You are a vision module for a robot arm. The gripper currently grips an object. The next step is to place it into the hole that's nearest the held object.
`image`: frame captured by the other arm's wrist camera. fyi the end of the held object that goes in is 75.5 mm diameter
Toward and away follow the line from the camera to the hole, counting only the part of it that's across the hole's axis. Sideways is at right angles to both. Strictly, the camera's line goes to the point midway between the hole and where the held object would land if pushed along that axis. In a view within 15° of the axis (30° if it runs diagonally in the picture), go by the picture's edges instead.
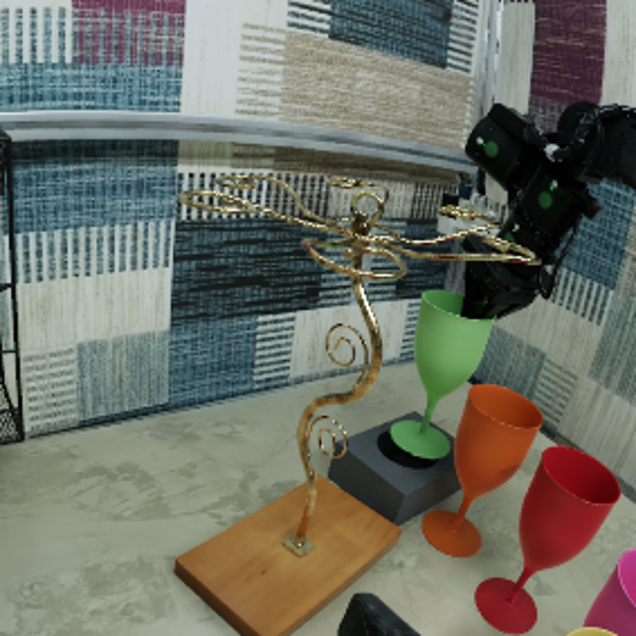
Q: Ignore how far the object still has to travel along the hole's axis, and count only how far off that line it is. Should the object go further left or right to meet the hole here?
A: left
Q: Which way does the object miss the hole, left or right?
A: right
